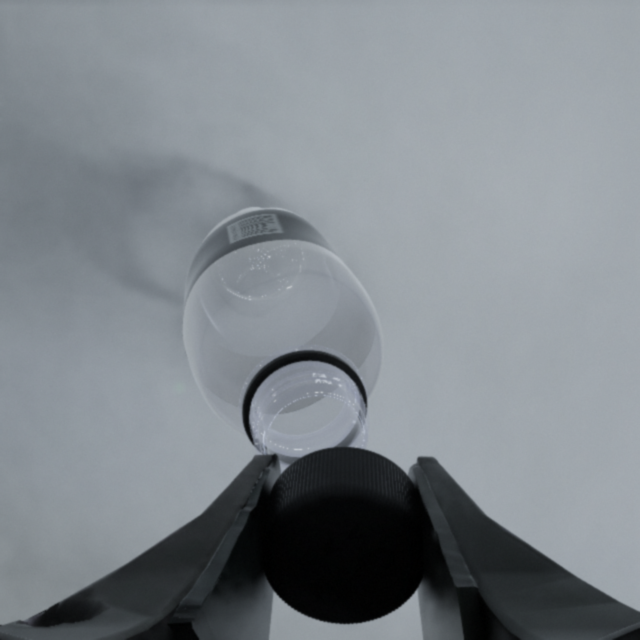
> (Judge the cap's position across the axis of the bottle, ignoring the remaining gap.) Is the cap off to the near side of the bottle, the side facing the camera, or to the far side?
far

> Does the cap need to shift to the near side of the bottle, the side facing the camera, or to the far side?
near

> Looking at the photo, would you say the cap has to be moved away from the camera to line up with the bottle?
No

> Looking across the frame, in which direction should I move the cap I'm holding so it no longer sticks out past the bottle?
To the left.

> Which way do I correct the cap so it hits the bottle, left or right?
left

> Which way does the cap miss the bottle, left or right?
right

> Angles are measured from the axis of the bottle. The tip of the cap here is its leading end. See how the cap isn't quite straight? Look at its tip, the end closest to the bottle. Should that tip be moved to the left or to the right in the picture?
Left

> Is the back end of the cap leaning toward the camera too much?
Yes

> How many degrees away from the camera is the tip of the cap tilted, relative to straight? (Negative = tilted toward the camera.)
3.3°

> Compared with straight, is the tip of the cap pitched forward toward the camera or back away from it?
The tip is pitched back away from the camera.
